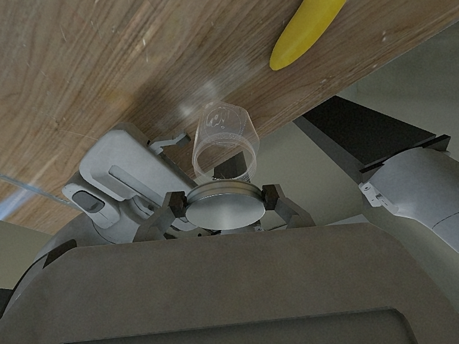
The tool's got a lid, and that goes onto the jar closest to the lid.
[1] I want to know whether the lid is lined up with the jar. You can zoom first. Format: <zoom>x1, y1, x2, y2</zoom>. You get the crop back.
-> <zoom>160, 110, 320, 270</zoom>
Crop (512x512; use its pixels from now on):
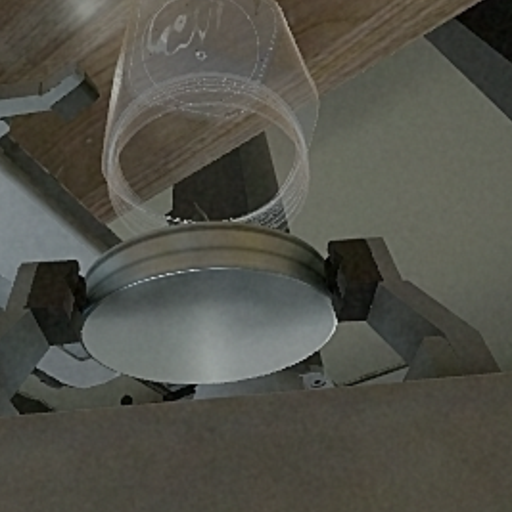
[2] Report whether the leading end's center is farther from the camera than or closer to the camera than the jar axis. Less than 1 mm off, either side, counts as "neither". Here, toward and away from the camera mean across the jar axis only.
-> Farther
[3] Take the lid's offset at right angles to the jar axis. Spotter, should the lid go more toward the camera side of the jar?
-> Yes
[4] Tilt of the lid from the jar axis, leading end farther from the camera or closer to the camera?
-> Closer
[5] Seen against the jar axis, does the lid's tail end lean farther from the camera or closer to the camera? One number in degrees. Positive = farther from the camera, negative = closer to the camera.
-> 8
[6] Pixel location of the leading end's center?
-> (207, 296)
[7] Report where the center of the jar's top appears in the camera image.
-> (210, 191)
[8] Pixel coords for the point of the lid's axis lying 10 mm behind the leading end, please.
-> (209, 323)
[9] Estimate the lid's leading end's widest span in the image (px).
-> 250
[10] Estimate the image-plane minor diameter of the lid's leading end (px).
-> 128
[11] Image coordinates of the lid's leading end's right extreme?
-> (329, 288)
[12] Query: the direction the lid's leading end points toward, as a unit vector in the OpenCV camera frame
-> [-0.07, -0.75, 0.66]
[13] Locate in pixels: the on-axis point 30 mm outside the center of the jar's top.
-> (214, 248)
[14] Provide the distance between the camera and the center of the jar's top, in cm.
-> 17.6 cm
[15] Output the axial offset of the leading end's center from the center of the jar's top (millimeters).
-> 36.8
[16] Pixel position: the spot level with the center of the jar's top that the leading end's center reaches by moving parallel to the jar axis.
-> (204, 223)
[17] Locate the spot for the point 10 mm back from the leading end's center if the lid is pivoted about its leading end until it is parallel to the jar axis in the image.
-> (209, 321)
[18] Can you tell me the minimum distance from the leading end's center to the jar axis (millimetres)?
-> 16.7
